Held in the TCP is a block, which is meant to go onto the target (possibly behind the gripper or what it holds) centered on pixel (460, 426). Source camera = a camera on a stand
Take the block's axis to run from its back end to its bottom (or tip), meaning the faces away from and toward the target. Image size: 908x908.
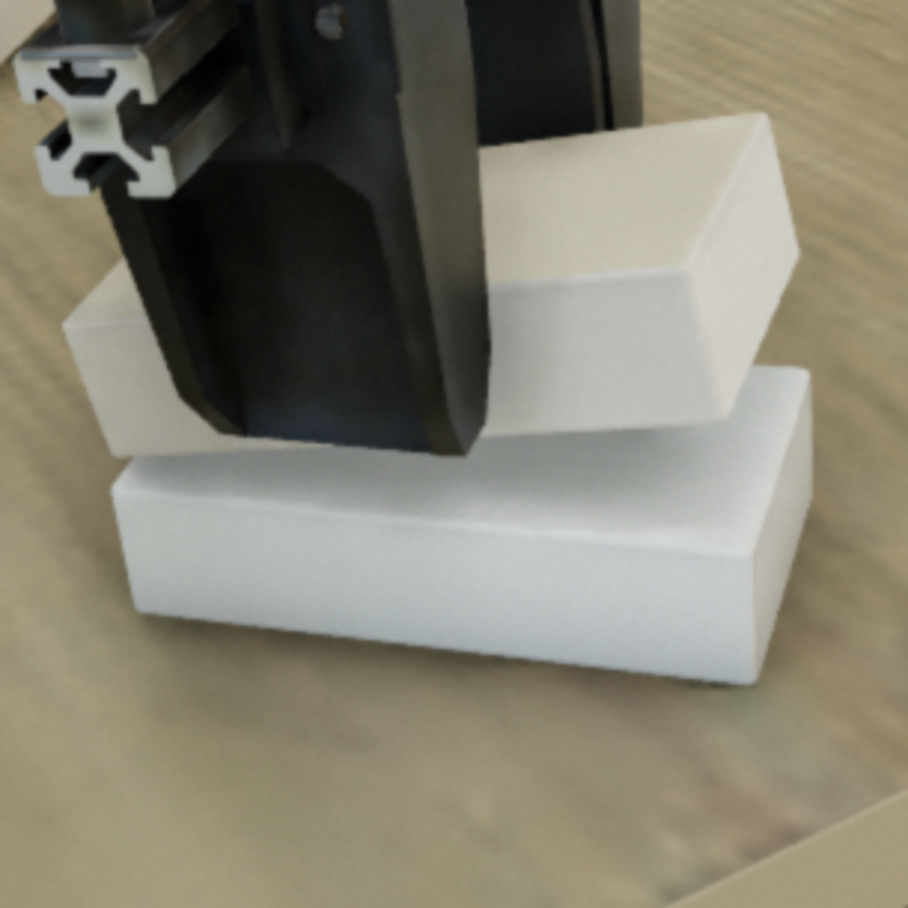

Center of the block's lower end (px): (450, 360)
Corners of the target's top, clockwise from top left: (224, 324), (814, 364), (757, 552), (105, 488)
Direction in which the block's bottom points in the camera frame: [0.30, 0.86, 0.41]
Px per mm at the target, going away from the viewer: 5.7
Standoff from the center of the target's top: 7.0 mm
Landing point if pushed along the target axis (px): (456, 423)

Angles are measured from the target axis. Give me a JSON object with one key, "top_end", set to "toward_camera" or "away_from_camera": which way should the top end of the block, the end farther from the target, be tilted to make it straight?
{"top_end": "toward_camera"}

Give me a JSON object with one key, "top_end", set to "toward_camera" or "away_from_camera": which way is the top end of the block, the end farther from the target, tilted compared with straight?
{"top_end": "away_from_camera"}

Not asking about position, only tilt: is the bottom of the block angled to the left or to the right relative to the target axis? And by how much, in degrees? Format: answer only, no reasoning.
10° right

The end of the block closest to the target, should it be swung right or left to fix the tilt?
It should be swung left.

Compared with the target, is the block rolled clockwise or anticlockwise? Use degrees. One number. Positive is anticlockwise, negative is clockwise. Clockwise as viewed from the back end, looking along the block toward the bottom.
-3

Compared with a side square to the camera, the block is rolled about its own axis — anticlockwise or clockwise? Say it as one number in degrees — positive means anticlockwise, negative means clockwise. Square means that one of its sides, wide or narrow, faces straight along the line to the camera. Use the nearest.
-27
